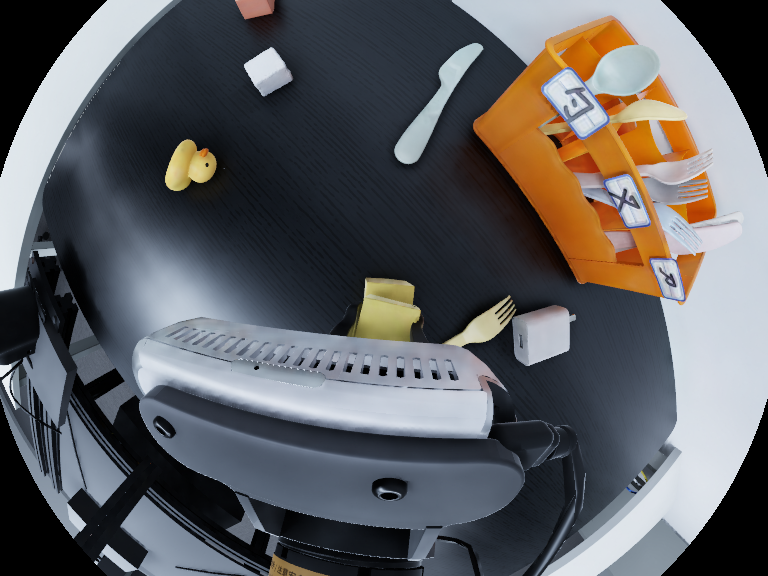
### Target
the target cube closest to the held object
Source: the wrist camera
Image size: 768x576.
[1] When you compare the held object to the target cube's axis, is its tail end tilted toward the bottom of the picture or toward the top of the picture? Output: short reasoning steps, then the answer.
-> Leading end at (387, 322)
30 mm back along its center line: (386, 331)
If it were straight, that would be at (391, 336)
The difference has a component of 5.1 px toward the top of the picture
At about 1.62 px/mm, that's 5.1 / 1.62 = 3.1 mm
Its tail end leans asin(3.1 / 30) = 6° that way, so its leading end points toward the bottom of the picture
=> up
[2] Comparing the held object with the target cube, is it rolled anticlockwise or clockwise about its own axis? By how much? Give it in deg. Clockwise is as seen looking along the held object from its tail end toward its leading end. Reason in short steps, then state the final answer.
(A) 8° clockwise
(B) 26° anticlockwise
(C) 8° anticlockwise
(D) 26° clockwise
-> Across its leading end, its midline runs from (363, 316) to (411, 328)
Matched to the target cube, that would run from (363, 320) to (412, 325)
So it's rolled about 8° clockwise
=> A
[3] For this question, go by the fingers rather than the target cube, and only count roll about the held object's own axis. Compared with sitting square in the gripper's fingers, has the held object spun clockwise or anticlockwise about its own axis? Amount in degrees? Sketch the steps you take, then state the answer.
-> Across its leading end, its midline runs from (363, 316) to (411, 328)
Square in the fingers, that would run from (363, 320) to (412, 325)
So it's rolled about 9° clockwise
=> 9° clockwise
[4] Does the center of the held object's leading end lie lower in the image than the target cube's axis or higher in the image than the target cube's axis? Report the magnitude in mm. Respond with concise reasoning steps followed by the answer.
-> Leading end at (387, 322), target cube at (388, 307)
Gap along the axis ≈ 4.7 mm
Pushed straight on, it lands at (387, 321)
Its miss has a component of 13.3 px toward the bottom of the picture
Scale that way ≈ 1.37 px/mm
Offset = 13.3 / 1.37 = 9.7 mm
=> 9.7 mm lower
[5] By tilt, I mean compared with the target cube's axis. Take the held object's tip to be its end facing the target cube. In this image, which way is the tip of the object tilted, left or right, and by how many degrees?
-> Right, 5 degrees
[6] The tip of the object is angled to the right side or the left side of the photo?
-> It is angled to the right side.
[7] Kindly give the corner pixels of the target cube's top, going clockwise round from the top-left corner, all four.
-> (366, 281), (415, 286), (409, 332), (361, 328)
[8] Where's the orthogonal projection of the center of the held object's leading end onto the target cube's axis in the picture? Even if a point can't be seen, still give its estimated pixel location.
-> (389, 309)
